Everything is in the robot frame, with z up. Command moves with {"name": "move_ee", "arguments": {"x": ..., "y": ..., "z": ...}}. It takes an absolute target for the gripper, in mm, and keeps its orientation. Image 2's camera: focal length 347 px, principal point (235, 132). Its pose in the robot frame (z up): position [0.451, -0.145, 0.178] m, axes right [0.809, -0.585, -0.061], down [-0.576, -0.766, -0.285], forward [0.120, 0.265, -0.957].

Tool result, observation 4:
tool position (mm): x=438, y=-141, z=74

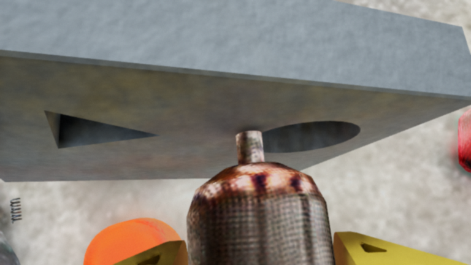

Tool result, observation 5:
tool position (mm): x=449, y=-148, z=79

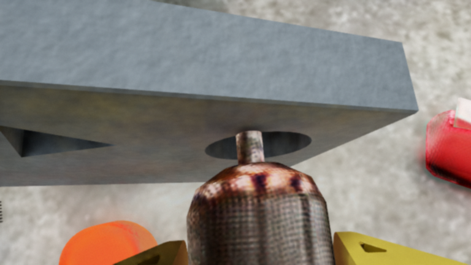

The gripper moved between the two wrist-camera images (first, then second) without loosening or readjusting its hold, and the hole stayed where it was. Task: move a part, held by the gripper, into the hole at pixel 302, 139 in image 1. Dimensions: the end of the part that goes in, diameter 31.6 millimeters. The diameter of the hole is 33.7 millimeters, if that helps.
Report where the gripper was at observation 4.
x=438, y=-141, z=74
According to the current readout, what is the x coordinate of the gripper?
449 mm
